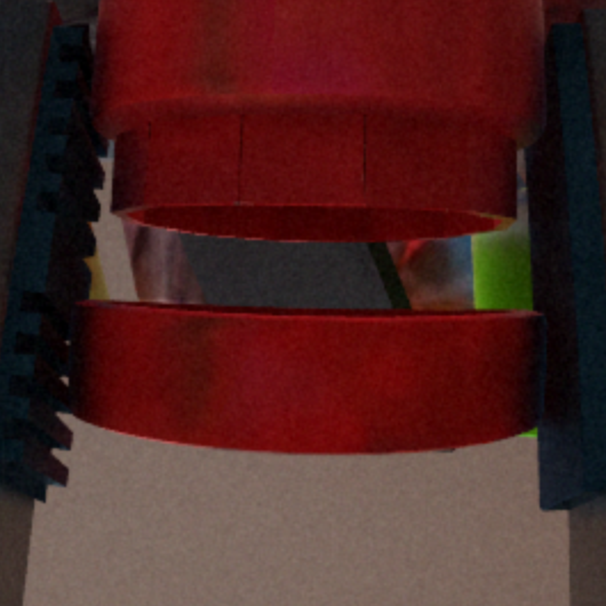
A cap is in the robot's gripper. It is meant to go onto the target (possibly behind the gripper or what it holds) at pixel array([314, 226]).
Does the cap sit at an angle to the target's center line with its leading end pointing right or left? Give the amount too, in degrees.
0°

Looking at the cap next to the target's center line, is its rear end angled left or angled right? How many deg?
0°

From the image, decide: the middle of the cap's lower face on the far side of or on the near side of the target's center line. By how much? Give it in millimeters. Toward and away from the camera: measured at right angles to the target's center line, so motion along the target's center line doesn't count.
Can't tell exactly from this view: probably between 5 mm to the near side and 6 mm to the far side. I'd look again from closer, or from another side.

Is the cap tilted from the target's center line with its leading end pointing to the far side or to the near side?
near side
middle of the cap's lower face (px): (308, 311)
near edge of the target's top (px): (315, 203)
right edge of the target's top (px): (515, 225)

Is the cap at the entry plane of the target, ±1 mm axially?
no
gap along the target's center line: 9 mm
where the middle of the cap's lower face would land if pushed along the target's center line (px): (311, 226)
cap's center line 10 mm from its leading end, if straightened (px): (305, 406)
